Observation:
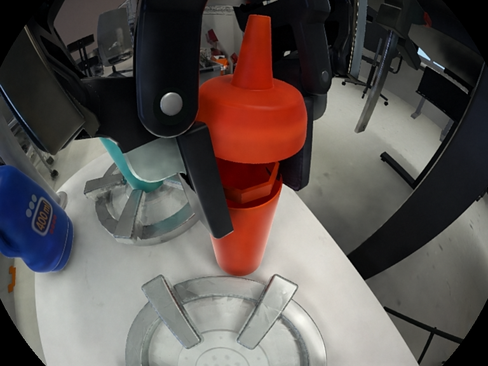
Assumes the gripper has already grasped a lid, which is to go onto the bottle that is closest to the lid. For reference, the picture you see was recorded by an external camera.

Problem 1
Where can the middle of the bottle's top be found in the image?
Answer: (241, 162)
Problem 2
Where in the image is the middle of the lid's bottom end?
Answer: (247, 125)
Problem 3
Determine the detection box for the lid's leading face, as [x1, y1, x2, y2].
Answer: [189, 102, 304, 166]
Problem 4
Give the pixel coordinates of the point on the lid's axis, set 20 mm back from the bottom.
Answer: (253, 61)
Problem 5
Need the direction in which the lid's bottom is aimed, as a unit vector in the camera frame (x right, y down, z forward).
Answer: [-0.06, 0.65, 0.76]
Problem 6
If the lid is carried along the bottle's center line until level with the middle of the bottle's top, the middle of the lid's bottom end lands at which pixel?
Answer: (245, 168)
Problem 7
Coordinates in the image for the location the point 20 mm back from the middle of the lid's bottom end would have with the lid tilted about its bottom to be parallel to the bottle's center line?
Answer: (251, 61)
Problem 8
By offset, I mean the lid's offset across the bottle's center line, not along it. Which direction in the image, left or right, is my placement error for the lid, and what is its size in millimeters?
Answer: Right, 1.8 mm
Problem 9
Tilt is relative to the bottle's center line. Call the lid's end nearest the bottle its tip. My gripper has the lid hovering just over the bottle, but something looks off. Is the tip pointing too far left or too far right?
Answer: Too far left.
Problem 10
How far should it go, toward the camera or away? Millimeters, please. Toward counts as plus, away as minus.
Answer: -3.1 mm
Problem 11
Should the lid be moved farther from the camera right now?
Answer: Yes
